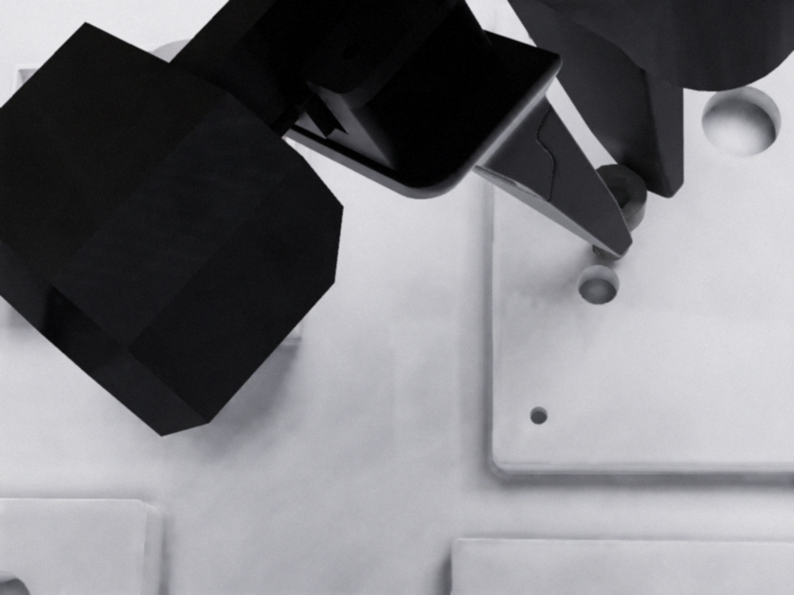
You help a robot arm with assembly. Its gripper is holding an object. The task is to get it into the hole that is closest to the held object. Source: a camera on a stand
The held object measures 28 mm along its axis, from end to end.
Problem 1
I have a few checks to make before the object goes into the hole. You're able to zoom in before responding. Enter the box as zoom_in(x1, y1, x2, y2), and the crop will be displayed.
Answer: zoom_in(480, 140, 690, 350)
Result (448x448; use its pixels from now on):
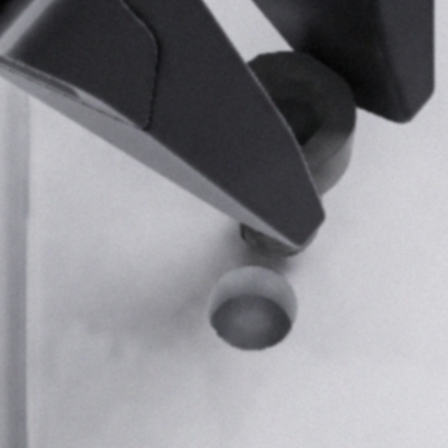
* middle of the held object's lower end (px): (279, 222)
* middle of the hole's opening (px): (252, 308)
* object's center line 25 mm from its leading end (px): (285, 125)
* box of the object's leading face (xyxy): [238, 185, 319, 259]
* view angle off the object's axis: 21°
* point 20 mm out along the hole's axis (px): (257, 244)
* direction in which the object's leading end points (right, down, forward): [0.13, 0.33, 0.94]
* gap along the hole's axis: 2 mm
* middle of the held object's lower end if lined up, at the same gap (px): (252, 301)
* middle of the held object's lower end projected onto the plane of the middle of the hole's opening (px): (278, 229)

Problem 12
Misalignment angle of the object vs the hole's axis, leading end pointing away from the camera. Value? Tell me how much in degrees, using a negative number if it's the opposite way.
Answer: -2

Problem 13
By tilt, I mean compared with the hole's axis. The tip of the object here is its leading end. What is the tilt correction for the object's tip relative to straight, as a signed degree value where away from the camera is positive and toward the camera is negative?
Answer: +2°

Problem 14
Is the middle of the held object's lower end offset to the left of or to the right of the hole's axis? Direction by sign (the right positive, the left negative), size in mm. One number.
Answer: 2

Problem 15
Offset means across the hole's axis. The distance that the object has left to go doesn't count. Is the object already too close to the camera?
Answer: No
